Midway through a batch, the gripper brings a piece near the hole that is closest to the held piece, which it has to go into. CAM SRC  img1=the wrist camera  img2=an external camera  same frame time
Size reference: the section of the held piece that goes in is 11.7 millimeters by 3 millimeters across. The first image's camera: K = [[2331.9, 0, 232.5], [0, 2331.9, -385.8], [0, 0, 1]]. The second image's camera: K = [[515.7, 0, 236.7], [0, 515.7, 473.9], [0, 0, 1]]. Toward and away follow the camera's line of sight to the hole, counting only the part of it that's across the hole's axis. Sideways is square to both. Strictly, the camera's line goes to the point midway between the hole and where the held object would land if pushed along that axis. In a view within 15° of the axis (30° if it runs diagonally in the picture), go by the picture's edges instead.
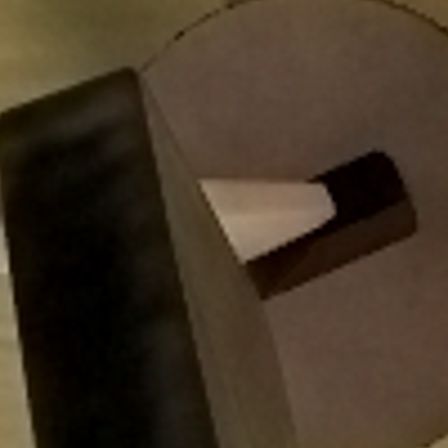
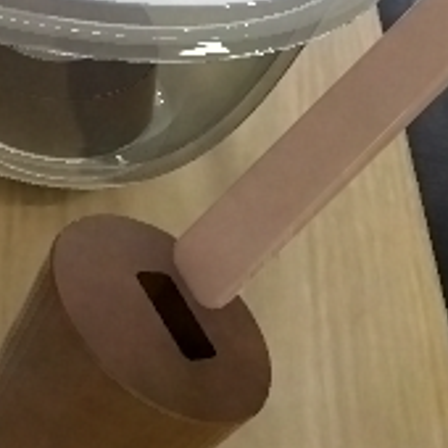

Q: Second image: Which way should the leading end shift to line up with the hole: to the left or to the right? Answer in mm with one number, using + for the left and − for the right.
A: -1.4
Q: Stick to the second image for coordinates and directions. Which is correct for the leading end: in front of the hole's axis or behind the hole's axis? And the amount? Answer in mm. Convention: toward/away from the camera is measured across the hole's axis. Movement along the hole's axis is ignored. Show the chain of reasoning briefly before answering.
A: The second image: leading end at (189, 284), hole at (177, 314)
The first image: leading end at (272, 228), hole at (316, 227)
Let g be the gap along the axis, d the offset away from the second image's camera, and s the offset to the right in the second image
s ≈ -1.4 mm
In the second image it looks 4.6 mm out along the axis: 0.83 g + 0.56 d + 0.01 s = 4.6
In the first image it looks -2.4 mm across the axis (right is positive): -0.99 d - 0.16 s = -2.4
Solving: g = 3.8 mm, d = 2.7 mm
So: Behind, 2.7 mm
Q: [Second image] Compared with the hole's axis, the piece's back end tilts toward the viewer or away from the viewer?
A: Away
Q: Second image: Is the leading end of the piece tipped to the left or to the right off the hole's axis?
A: Left
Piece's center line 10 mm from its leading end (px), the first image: (242, 228)
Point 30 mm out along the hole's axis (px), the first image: (246, 297)
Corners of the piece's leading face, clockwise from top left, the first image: (206, 239), (324, 182), (339, 217), (221, 275)
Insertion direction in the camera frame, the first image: [0.20, 0.09, 0.98]
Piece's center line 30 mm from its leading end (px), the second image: (356, 119)
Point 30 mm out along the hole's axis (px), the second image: (317, 145)
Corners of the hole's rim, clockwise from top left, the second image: (132, 271), (167, 272), (219, 356), (187, 361)
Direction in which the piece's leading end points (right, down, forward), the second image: [-0.71, 0.47, 0.52]
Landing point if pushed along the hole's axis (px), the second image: (176, 301)
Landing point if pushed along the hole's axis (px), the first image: (280, 221)
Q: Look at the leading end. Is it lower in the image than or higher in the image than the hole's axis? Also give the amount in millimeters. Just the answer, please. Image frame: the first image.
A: Higher, 0.4 mm
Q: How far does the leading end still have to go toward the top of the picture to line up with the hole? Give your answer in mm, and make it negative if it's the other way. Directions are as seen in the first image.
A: -0.4
